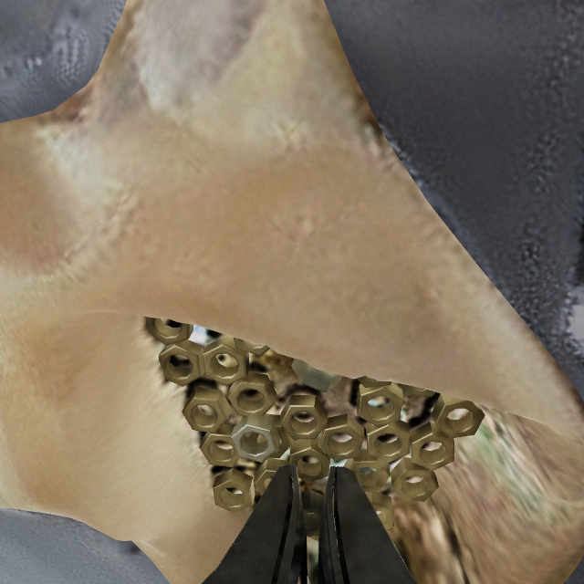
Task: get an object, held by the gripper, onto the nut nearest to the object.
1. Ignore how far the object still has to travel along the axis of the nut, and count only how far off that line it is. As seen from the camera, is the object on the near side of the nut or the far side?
far

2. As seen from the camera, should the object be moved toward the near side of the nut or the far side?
near

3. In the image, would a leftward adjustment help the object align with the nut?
Yes

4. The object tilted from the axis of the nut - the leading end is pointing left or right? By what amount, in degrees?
Left, 4°

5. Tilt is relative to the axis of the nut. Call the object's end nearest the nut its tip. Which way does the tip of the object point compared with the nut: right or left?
Left

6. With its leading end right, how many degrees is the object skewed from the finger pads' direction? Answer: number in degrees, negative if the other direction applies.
0

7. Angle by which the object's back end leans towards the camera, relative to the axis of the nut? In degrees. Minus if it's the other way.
-7

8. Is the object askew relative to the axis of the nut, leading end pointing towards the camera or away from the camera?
Towards
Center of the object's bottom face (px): x=310, y=504
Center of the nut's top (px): x=309, y=466
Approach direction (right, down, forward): [0.09, -0.39, 0.92]
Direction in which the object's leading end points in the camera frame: [0.04, -0.50, 0.86]
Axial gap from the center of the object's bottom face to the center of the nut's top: 0.0055 m
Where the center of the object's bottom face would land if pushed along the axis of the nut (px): x=312, y=483
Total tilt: 8°
